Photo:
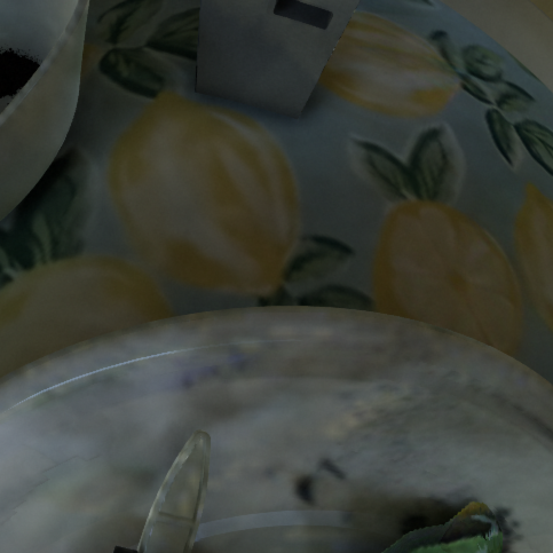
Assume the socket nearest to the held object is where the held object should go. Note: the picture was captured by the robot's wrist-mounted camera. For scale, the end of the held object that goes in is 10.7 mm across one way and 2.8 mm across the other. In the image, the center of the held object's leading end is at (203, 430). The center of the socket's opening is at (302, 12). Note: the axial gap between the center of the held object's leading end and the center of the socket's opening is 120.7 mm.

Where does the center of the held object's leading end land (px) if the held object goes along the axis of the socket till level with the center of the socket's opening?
(317, 25)
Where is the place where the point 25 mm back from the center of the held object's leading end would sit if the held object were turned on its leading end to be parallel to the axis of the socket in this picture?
(178, 533)
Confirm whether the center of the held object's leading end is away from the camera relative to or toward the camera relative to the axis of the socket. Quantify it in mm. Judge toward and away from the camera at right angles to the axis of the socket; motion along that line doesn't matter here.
Away, 3.5 mm
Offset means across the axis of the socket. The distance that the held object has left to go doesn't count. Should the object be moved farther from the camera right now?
No
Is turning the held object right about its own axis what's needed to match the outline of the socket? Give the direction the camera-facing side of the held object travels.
No
